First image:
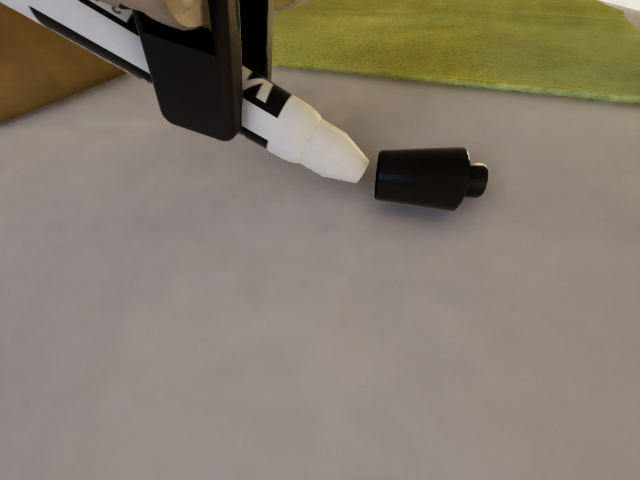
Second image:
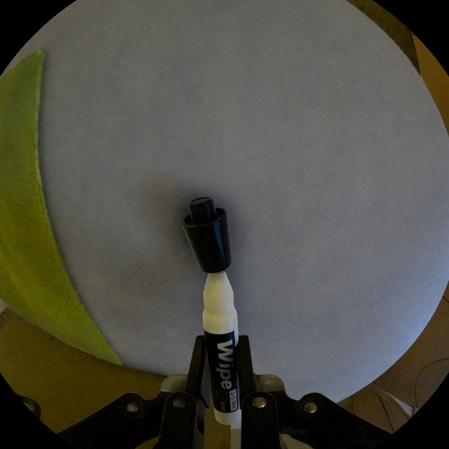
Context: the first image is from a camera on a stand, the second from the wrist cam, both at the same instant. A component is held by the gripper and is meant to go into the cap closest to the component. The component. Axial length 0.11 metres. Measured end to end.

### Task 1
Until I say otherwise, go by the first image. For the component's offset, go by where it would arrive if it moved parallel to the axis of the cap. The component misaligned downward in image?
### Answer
No
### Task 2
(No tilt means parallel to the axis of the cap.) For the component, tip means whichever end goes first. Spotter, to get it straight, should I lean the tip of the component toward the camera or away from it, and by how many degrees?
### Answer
Toward the camera, 11°
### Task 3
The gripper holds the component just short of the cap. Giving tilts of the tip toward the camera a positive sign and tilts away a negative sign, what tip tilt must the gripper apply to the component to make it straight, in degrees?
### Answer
+11°
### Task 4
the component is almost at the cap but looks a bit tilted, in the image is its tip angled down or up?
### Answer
its tip is angled down.
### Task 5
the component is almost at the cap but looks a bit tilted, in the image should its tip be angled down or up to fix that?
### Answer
its tip should be angled up.
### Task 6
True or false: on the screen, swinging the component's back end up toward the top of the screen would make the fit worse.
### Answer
True
